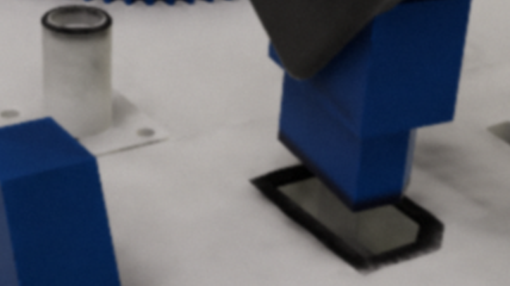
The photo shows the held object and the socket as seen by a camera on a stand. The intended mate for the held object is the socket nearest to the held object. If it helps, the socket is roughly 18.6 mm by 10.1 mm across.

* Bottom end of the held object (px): [349, 167]
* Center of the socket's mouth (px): [353, 208]
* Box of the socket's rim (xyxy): [271, 170, 420, 254]
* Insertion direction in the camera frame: [-0.14, 0.91, 0.40]
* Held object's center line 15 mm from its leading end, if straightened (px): [359, 46]
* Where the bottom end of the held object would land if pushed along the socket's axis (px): [346, 198]

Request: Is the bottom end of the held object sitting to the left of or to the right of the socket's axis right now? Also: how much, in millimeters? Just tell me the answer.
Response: Left, 0.9 mm

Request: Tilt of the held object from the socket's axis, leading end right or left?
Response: Left
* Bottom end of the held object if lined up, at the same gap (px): [356, 176]

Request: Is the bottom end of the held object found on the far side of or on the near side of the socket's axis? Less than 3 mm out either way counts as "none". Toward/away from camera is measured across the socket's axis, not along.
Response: none

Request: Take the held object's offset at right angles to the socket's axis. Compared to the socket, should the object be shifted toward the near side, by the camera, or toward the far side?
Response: Toward the near side, 2.1 mm.

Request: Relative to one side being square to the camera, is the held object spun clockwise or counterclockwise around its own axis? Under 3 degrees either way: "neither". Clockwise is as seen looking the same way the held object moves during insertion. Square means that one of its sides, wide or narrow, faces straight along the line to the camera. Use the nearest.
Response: Counterclockwise
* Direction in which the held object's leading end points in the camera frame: [-0.17, 0.90, 0.40]
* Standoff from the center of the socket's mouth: 4.1 mm

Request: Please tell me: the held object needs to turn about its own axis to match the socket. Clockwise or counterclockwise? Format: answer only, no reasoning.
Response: Counterclockwise

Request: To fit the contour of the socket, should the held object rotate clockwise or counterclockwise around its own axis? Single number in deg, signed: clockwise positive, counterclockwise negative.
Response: -5

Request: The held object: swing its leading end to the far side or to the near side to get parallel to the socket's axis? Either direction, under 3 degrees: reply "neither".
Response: neither
